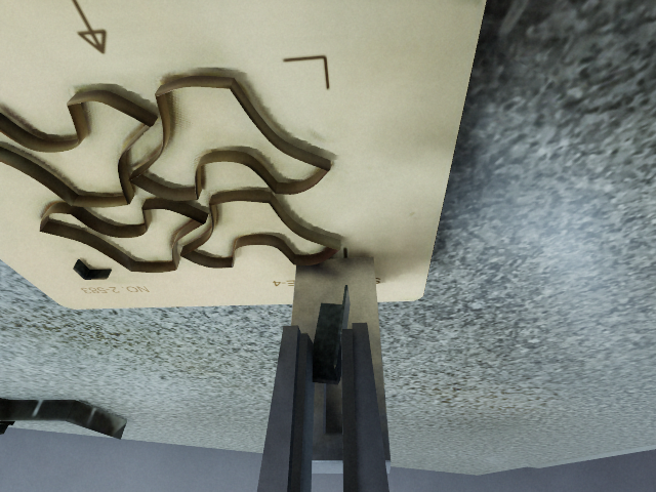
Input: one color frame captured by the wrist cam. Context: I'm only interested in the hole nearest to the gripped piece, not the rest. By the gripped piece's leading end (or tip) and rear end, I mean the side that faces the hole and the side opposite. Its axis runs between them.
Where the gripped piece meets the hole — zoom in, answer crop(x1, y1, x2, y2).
crop(230, 252, 470, 492)
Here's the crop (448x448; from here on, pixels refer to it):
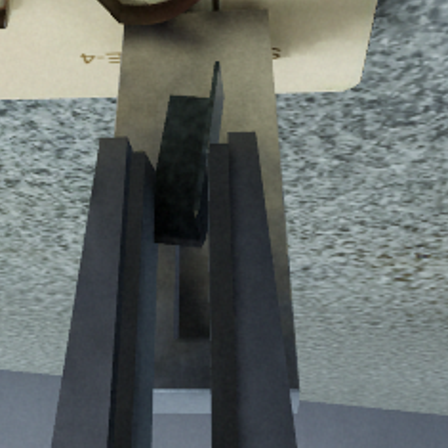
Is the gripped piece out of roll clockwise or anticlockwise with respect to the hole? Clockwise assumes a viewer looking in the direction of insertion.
Clockwise
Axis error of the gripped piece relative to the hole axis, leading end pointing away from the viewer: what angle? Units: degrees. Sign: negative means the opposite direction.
-1
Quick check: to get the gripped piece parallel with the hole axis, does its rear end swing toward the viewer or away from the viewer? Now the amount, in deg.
Toward, 1 degree
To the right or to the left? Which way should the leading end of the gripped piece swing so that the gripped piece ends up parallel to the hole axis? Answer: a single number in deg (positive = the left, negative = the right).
0
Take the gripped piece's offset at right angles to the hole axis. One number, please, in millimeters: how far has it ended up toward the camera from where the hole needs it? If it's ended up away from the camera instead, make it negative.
-4 mm
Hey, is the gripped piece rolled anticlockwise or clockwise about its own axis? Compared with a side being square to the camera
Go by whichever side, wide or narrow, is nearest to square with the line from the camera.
Clockwise
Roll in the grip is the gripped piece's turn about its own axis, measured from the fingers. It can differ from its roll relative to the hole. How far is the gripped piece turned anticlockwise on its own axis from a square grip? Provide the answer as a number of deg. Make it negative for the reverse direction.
-8
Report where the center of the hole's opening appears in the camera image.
(208, 256)
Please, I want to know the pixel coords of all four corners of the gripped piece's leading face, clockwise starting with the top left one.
(170, 97), (224, 101), (205, 249), (143, 242)
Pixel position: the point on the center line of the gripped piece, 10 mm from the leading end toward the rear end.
(179, 137)
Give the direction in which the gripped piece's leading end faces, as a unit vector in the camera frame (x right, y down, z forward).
[0.11, 0.64, 0.76]
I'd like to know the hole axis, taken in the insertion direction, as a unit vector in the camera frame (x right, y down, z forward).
[0.11, 0.63, 0.76]
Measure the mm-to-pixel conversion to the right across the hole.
5.2
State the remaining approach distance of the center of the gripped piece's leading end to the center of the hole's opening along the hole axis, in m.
0.032 m
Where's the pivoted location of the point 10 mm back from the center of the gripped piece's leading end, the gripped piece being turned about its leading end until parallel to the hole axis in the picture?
(179, 137)
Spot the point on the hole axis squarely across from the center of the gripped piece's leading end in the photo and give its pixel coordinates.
(191, 189)
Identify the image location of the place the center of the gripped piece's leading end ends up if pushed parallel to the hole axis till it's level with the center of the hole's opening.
(204, 237)
